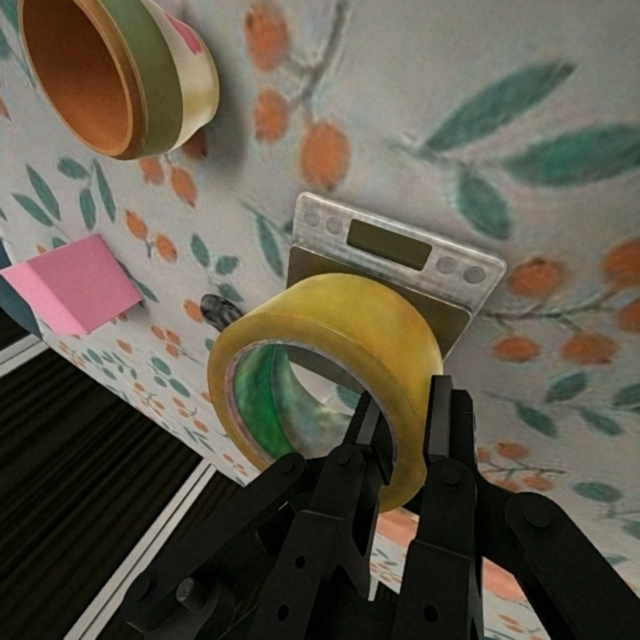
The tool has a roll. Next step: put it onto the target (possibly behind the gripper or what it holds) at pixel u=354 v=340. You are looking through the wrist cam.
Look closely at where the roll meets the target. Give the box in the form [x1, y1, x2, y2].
[260, 180, 640, 560]
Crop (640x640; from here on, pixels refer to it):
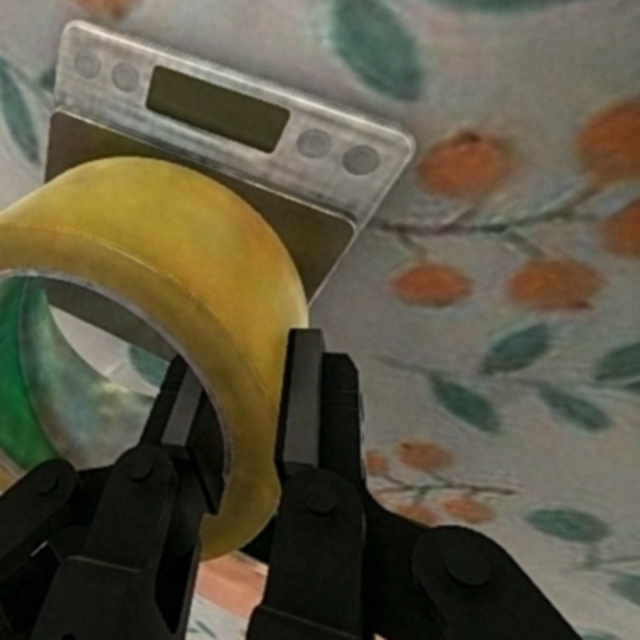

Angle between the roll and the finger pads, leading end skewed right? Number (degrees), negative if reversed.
0

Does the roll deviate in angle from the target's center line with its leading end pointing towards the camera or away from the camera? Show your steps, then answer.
If it were straight, the roll would be seen about 50° from end-on
It's seen about 39° from end-on
Its tail end leans 50 - 39 = 11° towards the camera, so its leading end points away from the camera
So: away
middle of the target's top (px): (158, 269)
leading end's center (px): (143, 305)
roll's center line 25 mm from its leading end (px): (113, 349)
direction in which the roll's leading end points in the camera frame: [0.42, -0.40, 0.81]
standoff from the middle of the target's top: 20.8 mm
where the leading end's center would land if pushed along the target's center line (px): (164, 266)
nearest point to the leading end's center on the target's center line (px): (137, 308)
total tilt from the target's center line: 12 degrees
